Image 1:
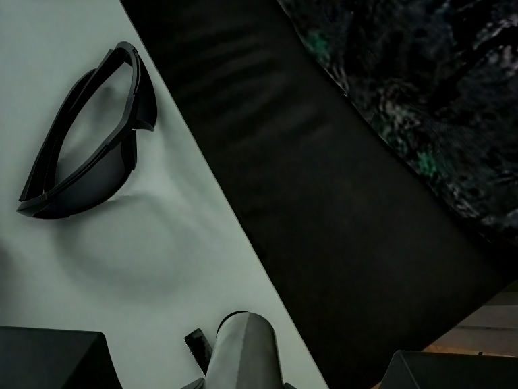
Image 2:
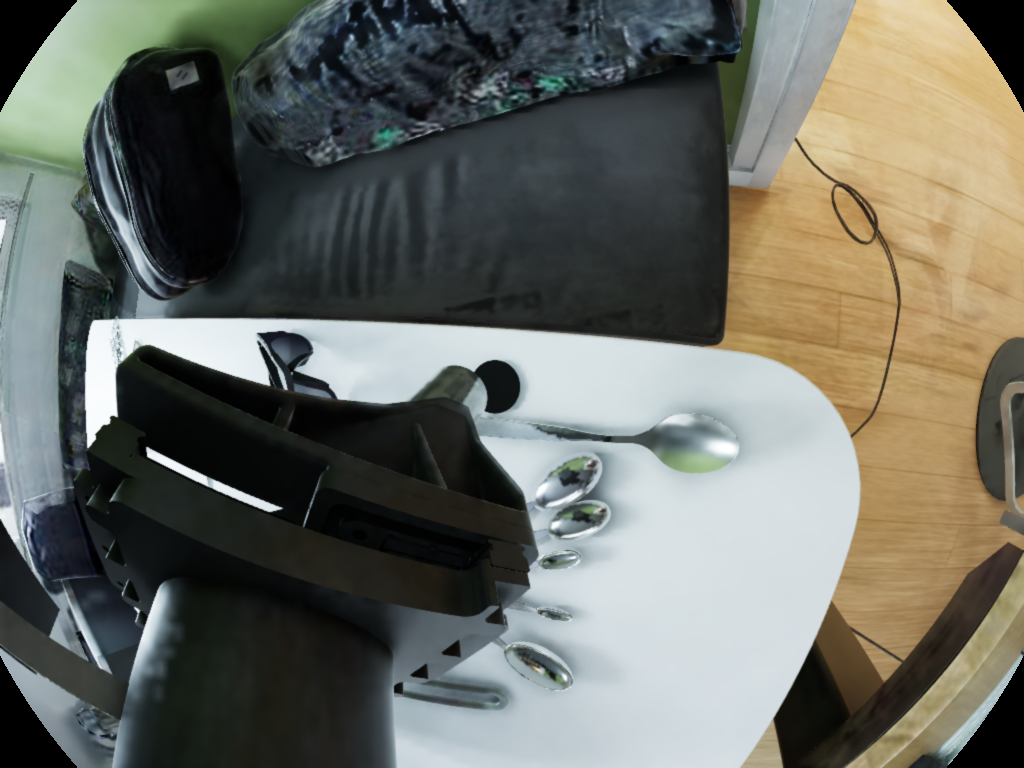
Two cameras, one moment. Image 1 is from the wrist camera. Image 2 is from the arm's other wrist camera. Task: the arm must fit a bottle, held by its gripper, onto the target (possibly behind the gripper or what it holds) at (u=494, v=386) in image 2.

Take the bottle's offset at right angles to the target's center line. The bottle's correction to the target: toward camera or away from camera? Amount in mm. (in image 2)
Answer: Toward camera, 3.1 mm.

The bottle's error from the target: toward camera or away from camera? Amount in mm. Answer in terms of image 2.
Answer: Away from camera, 3.1 mm.

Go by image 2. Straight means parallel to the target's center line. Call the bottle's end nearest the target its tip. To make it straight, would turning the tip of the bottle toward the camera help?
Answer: Yes

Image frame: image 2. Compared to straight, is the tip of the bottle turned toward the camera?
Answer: No

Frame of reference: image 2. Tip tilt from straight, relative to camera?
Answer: 8° away from the camera.

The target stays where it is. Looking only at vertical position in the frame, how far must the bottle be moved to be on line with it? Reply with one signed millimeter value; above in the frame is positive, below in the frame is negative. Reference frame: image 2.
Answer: +3.7 mm

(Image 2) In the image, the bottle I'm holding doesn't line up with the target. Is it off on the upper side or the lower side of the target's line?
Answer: lower

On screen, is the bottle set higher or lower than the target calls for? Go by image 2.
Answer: lower

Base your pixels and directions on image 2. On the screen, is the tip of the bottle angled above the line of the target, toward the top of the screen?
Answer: Yes

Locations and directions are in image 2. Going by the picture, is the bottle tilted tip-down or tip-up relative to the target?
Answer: tip-up

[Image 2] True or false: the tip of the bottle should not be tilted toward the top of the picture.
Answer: True
